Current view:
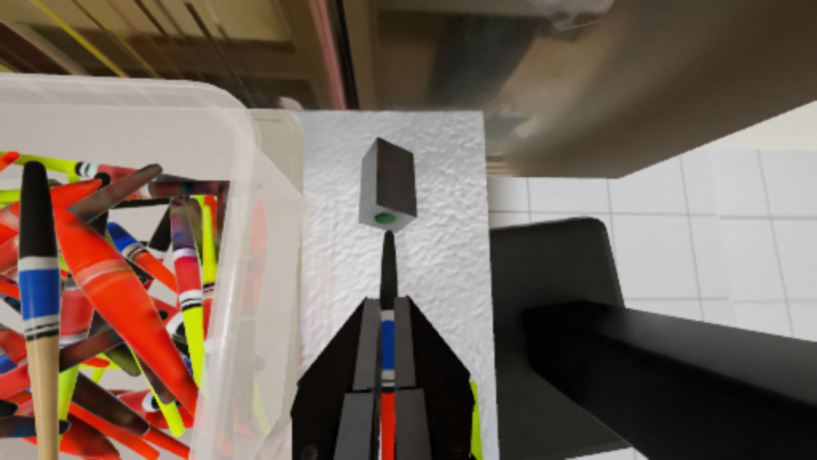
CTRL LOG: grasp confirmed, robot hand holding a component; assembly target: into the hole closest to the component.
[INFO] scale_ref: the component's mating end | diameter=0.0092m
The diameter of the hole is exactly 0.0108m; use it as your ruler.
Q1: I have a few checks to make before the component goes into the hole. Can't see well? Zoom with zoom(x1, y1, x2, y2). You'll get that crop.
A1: zoom(290, 150, 450, 310)
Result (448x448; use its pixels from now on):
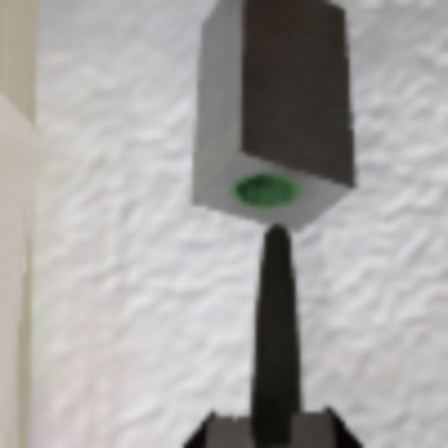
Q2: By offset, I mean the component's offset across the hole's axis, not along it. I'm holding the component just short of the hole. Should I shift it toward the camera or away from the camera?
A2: I should shift it toward the camera.
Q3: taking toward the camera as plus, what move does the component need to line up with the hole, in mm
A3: +6.6 mm
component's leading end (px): (276, 228)
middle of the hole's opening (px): (265, 191)
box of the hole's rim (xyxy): [237, 176, 294, 205]
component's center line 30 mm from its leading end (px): (276, 381)
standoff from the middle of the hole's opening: 4.3 mm
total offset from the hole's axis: 7.0 mm
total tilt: 0 degrees
